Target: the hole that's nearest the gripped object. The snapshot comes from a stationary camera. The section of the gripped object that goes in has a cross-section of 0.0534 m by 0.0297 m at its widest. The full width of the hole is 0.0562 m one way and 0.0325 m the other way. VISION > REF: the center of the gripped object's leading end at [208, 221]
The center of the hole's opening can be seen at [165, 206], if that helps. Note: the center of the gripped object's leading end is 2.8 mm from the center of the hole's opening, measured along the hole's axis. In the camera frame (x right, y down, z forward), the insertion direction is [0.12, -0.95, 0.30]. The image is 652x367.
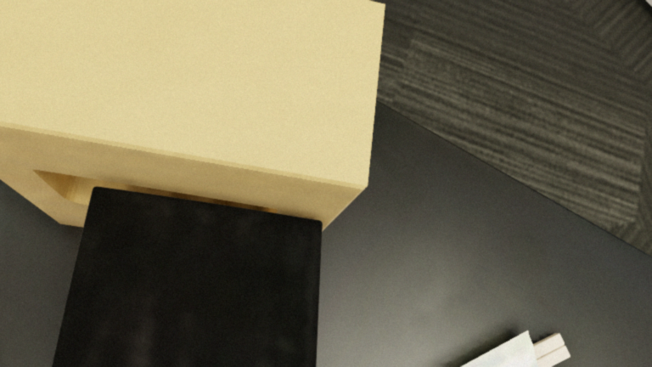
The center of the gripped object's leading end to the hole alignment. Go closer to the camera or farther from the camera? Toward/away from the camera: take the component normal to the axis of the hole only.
farther
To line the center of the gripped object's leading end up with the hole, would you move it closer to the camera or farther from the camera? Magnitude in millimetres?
farther, 4.1 mm
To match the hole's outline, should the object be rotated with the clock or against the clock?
against
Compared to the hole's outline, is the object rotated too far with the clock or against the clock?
with
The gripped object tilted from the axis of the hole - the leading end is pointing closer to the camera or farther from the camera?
farther
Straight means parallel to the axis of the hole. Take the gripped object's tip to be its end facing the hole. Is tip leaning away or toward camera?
away
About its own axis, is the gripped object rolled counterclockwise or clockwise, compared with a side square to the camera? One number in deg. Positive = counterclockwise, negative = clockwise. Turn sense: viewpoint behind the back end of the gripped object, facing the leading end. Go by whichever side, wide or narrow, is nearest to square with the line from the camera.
-3
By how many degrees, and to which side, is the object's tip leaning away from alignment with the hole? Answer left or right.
2 degrees, left
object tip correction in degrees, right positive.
2
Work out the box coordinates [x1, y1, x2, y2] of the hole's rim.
[30, 168, 278, 234]
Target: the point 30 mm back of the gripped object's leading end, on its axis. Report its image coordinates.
[191, 341]
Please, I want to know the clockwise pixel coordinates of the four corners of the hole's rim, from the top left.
[30, 168], [278, 209], [265, 234], [68, 203]
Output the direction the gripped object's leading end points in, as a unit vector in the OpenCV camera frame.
[0.04, -0.92, 0.40]
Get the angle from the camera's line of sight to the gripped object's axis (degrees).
72°
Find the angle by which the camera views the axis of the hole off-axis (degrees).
77°
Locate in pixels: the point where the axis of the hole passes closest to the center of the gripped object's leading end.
[162, 216]
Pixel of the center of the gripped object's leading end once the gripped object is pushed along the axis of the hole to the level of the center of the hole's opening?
[210, 210]
